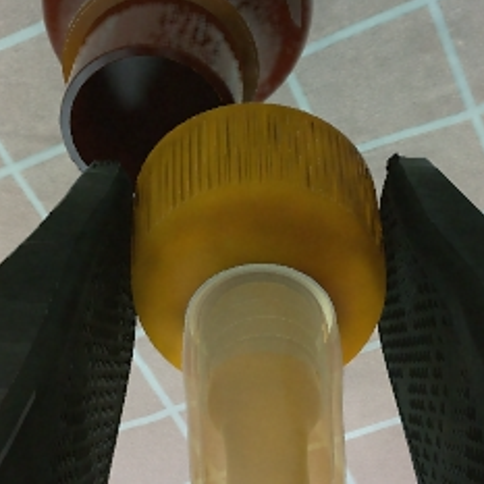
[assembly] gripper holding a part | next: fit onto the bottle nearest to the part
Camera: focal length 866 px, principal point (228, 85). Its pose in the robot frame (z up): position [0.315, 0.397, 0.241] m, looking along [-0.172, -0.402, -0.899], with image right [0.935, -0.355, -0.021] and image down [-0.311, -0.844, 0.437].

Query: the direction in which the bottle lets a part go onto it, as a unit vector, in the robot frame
[0.00, 0.00, -1.00]
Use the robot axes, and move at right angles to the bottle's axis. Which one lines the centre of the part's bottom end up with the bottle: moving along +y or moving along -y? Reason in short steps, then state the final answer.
Move right ≈ -15.1 mm, along [0.90, -0.44, 0.00]
Move farther from the camera ≈ -8.4 mm, along [-0.44, -0.90, 0.00]
y: -15.1 × -0.44 + -8.4 × -0.9 = 14.2 mm
Final answer: +y
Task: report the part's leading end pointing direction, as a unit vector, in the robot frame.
[0.00, 0.03, -1.00]
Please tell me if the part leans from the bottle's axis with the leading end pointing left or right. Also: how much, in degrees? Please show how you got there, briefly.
Leading end at (254, 206)
30 mm back along its center line: (260, 374)
If it were straight, that would be at (256, 369)
The difference has a component of 4.0 px right
At about 9.62 px/mm, that's 4.0 / 9.62 = 0.4 mm
Its back end leans asin(0.4 / 30) = 1° that way, so its leading end points left
Final answer: Left, 1°
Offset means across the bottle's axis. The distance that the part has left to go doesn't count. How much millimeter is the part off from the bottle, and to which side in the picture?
15.1 mm to the right
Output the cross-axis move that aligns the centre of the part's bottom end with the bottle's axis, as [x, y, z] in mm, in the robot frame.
[-9.9, 14.1, 0.0]
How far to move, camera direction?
8.4 mm toward the camera.
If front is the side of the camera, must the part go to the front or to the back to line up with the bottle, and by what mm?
To the front, 8.4 mm.
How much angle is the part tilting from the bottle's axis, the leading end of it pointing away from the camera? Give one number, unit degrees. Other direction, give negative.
-1
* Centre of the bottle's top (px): (149, 128)
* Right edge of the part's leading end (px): (374, 216)
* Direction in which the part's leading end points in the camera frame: [0.01, -0.46, 0.89]
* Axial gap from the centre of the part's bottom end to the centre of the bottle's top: 3.9 mm
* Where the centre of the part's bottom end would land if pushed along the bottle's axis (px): (254, 190)
